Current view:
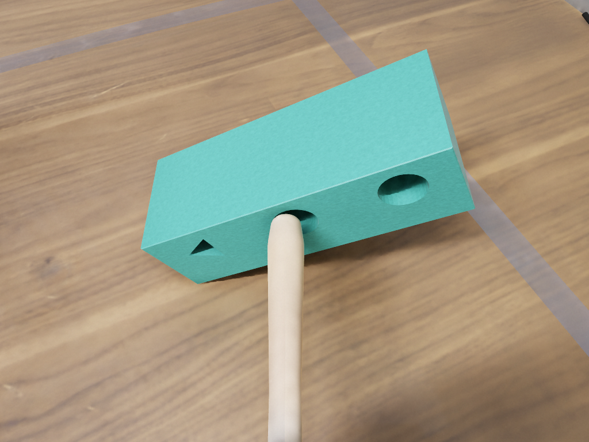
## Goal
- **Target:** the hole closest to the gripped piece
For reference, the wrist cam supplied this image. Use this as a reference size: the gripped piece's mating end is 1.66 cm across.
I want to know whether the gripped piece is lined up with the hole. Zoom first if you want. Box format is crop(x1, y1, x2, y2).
crop(170, 160, 390, 380)
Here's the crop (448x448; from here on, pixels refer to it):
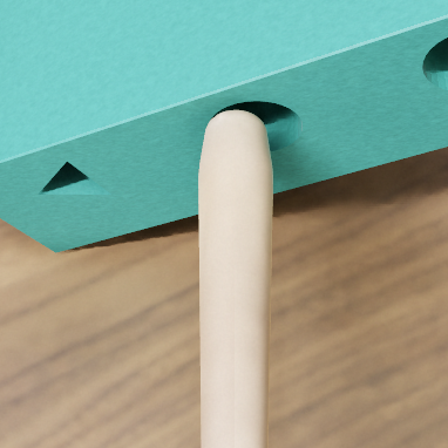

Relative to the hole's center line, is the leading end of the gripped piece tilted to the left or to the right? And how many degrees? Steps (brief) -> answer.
Leading end at (236, 122)
50 mm back along its center line: (235, 320)
If it were straight, that would be at (236, 326)
The difference has a component of 1.7 px to the left
At about 4.93 px/mm, that's 1.7 / 4.93 = 0.3 mm
Its tail end leans asin(0.3 / 50) = 0° that way
Final answer: 0 deg

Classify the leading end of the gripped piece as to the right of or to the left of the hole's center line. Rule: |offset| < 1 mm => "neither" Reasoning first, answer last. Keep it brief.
Leading end at (236, 122), hole at (255, 128)
Gap along the axis ≈ 1.9 mm
Pushed straight in, it lands at (236, 115)
Its miss has a component of 19.3 px to the left
Scale that way ≈ 4.23 px/mm
Offset = 19.3 / 4.23 = 4.6 mm
Final answer: left

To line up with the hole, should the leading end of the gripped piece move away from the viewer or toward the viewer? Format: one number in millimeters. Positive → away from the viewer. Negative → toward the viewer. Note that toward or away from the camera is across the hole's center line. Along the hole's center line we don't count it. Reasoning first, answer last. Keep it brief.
Leading end at (236, 122), hole at (255, 128)
Gap along the axis ≈ 1.9 mm
Pushed straight in, it lands at (236, 115)
Its miss has a component of 12.9 px toward the viewer
Scale that way ≈ 2.36 px/mm
Offset = 12.9 / 2.36 = 5.5 mm
Final answer: +5.5
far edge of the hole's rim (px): (255, 153)
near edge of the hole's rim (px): (255, 101)
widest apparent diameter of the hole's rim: 94 px
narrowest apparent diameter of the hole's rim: 52 px
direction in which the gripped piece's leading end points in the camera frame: [-0.01, -0.80, 0.60]
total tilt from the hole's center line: 3 deg
